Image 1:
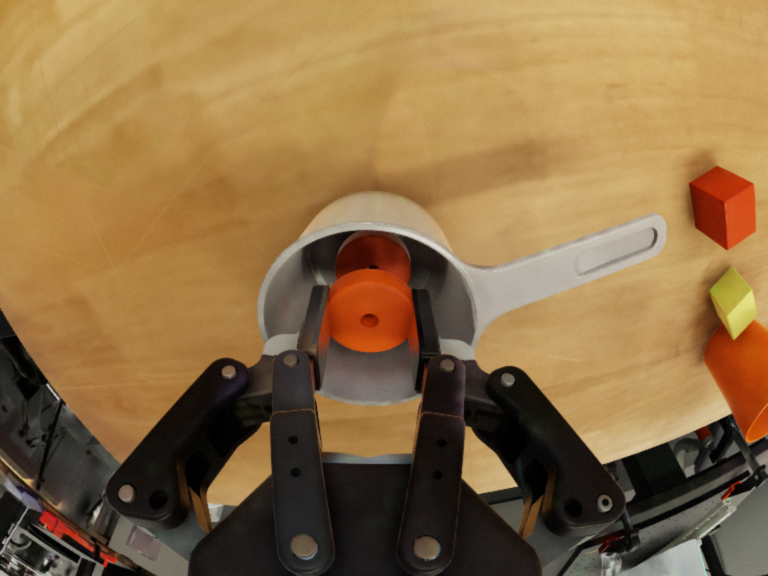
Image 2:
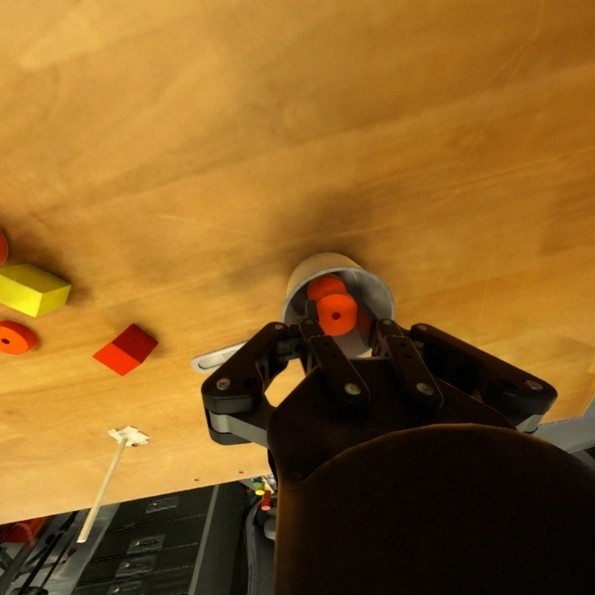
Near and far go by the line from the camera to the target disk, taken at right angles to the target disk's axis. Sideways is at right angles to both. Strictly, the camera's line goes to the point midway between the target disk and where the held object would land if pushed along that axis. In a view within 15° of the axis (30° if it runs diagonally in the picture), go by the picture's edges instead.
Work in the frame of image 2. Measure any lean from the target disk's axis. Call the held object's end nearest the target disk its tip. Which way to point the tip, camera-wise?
Toward the camera.
